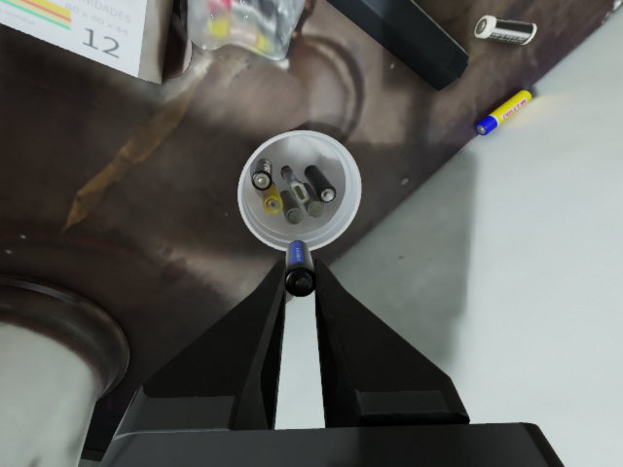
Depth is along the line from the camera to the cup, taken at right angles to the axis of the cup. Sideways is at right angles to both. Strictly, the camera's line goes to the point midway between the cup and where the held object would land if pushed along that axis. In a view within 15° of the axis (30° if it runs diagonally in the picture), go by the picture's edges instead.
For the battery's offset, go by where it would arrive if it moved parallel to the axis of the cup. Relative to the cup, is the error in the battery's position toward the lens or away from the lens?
Away from the lens

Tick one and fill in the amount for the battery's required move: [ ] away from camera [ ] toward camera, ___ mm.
Toward camera, 23 mm

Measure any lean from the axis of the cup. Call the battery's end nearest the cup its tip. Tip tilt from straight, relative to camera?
16° away from the camera.

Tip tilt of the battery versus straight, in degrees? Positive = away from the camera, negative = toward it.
+16°

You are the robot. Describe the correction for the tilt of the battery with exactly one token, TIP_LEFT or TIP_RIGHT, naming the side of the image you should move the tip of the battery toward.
TIP_LEFT

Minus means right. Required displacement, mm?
-17 mm
